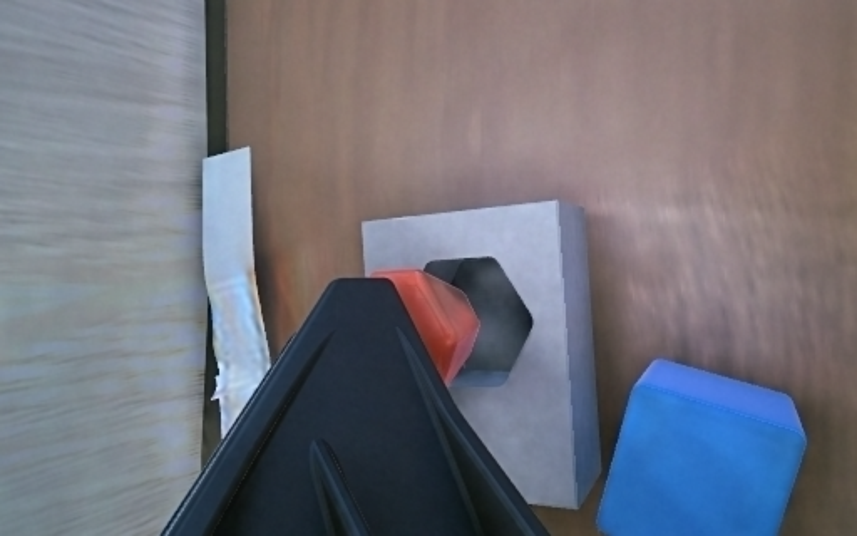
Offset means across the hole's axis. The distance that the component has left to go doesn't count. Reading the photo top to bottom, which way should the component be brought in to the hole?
Toward the bottom
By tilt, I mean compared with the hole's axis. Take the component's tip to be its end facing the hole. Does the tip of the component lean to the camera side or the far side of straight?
It leans to the camera side, by 21°.
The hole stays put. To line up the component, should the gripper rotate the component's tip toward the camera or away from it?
Rotate the tip 21° away from the camera.
